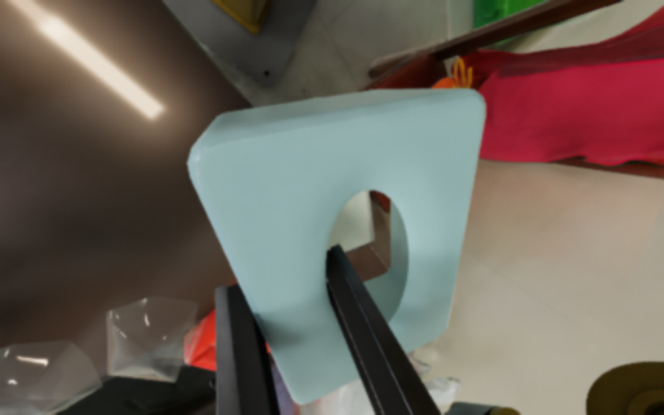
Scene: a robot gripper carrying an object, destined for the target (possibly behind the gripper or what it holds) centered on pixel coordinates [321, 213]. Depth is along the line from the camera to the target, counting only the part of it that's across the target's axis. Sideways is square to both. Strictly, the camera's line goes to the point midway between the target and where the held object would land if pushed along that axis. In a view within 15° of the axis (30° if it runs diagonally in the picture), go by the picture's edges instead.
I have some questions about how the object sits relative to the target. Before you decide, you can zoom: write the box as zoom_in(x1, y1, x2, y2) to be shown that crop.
zoom_in(150, 40, 500, 390)
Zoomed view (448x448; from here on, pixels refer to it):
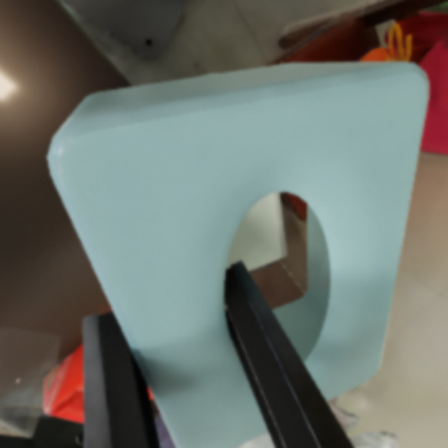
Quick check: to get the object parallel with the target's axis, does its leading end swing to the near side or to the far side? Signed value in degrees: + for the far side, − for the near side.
-1
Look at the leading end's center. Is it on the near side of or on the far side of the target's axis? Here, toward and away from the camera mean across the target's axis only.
Near side
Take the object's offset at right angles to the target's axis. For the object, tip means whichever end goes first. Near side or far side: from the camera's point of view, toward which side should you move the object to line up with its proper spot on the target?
Far side
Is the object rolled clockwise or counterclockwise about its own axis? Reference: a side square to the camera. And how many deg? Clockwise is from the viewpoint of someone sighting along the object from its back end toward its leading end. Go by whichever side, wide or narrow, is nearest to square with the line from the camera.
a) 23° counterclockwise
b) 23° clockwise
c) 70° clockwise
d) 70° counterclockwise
b
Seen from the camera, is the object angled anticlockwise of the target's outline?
No
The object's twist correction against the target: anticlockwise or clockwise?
The twist correction is anticlockwise.
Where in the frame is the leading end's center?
[226, 228]
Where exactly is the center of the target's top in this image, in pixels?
[219, 221]
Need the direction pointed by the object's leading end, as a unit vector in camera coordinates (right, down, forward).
[-0.34, -0.39, 0.86]
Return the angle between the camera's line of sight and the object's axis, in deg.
33°
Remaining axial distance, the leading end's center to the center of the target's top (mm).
19.0 mm
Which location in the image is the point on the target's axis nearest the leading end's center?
[228, 234]
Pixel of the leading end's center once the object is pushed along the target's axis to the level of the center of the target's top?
[217, 214]
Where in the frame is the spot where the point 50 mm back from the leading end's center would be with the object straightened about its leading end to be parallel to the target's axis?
[264, 279]
